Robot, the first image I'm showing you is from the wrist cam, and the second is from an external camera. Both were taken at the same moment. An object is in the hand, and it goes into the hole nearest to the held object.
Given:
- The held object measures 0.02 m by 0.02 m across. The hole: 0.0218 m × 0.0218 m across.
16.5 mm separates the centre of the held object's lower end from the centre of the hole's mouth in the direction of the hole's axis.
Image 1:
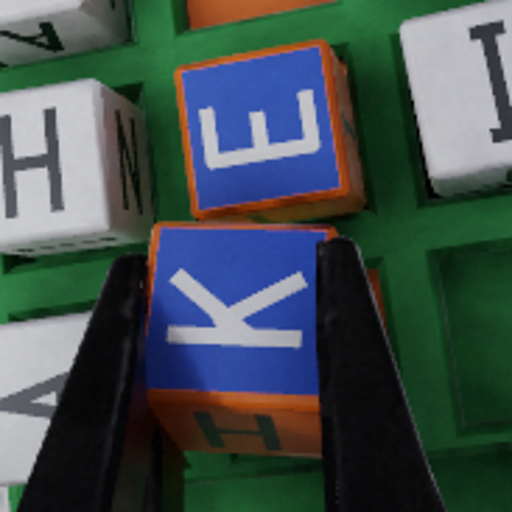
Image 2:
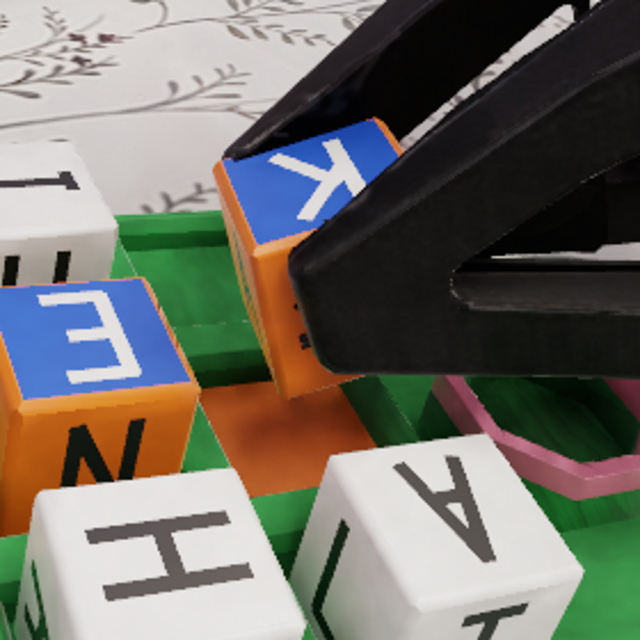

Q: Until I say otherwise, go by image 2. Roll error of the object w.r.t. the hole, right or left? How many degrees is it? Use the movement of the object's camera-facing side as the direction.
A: Left, 9°

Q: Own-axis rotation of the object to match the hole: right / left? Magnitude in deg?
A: Right, 9°

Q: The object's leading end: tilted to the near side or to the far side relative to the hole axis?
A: Far side

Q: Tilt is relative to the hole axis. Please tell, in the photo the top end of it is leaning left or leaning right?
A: left

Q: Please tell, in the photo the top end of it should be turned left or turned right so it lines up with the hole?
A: right

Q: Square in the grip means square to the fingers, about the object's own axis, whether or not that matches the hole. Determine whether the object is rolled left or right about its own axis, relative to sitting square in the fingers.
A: Left

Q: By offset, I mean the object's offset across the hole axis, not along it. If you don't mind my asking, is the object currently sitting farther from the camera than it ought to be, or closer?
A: closer

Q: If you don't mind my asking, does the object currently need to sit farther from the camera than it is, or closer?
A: farther
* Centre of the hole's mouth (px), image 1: (307, 360)
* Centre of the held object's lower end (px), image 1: (255, 371)
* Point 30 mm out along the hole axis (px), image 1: (263, 372)
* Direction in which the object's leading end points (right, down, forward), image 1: [0.12, 0.48, 0.87]
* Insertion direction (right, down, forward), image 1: [0.22, 0.12, 0.97]
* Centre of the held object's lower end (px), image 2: (346, 325)
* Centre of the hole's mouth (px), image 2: (299, 411)
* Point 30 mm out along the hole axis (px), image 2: (361, 209)
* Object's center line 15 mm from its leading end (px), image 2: (326, 217)
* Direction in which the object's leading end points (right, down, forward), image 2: [0.16, 0.82, 0.54]
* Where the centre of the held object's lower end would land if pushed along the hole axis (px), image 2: (312, 431)
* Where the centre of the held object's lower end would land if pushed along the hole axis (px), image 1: (280, 364)
